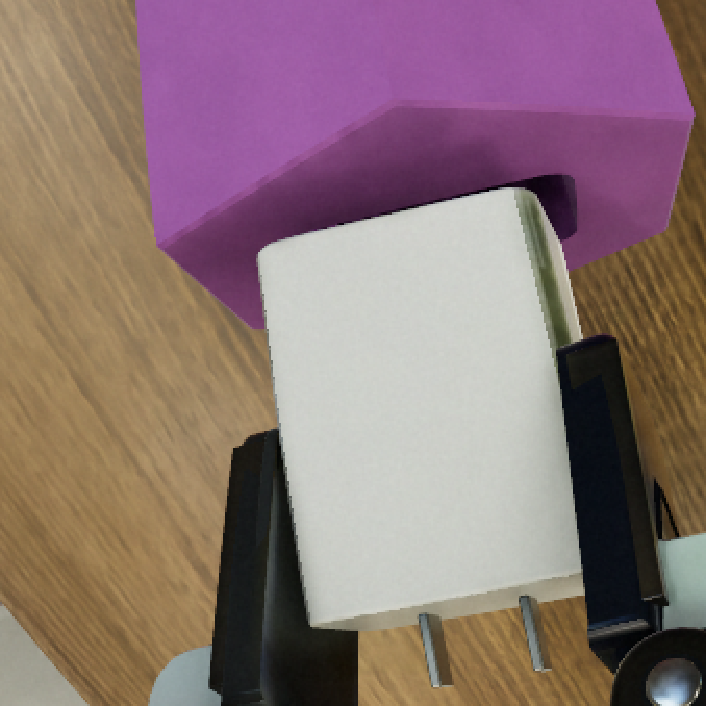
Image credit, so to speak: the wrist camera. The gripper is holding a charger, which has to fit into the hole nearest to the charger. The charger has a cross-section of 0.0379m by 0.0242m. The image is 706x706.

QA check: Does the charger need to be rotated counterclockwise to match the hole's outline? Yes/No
No
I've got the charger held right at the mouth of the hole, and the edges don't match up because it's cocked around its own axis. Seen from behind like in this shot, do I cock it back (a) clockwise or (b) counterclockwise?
a
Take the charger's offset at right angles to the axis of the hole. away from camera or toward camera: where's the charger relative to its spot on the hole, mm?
toward camera, 18 mm
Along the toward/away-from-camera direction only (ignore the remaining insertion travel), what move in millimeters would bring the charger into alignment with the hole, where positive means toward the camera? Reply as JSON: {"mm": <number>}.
{"mm": -18}
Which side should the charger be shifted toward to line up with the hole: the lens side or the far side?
the far side
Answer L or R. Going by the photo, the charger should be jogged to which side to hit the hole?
R
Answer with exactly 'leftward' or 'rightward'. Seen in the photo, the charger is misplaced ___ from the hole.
leftward
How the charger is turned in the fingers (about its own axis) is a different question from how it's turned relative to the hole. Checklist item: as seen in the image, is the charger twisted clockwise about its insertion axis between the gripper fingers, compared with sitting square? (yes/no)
Yes
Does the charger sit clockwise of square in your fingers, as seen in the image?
Yes
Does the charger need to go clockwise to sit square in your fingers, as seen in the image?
No
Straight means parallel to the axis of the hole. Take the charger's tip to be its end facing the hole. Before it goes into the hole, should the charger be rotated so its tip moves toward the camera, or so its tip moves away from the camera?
It should be rotated so its tip moves toward the camera.
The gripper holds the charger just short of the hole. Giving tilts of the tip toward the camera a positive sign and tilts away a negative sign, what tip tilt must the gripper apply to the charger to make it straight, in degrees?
+6°
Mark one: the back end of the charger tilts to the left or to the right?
left
